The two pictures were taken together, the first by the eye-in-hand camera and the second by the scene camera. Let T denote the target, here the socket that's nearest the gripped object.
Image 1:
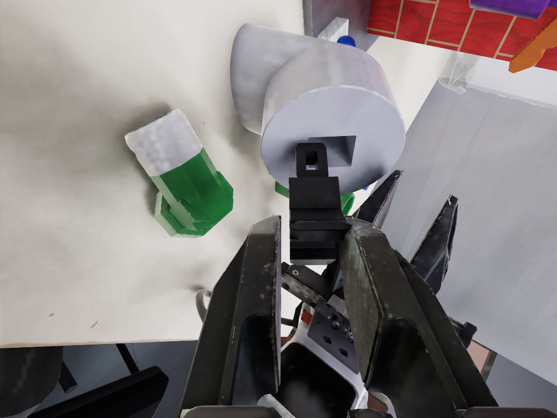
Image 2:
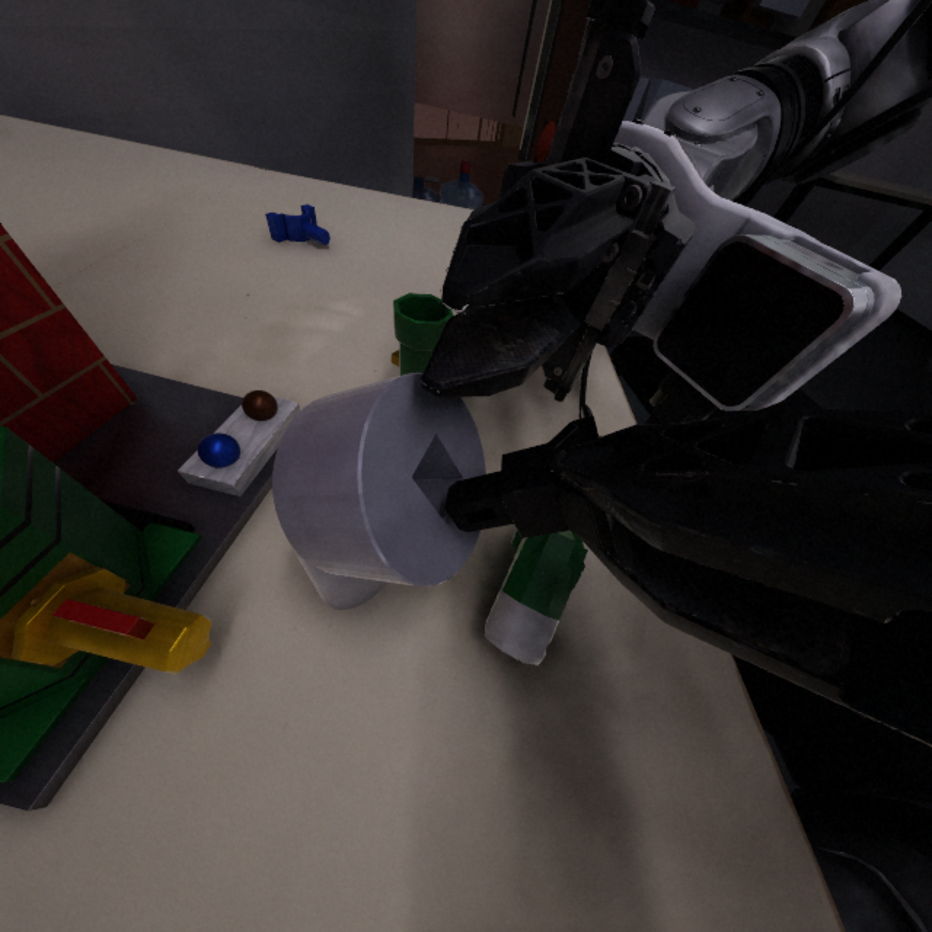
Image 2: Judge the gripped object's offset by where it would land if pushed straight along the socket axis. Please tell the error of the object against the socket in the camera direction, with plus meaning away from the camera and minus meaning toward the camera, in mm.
+4 mm
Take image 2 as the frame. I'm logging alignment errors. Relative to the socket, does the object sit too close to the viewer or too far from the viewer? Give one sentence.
It sits too far from the viewer.
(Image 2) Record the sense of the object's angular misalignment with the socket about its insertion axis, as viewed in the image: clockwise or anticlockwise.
clockwise
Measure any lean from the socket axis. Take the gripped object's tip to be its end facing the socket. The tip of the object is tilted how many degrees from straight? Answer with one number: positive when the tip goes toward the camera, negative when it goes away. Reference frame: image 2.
+8.6°
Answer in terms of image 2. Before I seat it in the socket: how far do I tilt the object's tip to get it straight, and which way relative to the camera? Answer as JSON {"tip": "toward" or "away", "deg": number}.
{"tip": "away", "deg": 8.6}
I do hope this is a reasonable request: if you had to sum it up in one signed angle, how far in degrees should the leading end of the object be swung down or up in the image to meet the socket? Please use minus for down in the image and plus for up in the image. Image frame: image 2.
+10.3°
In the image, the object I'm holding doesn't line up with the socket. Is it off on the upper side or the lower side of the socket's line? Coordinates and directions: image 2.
lower
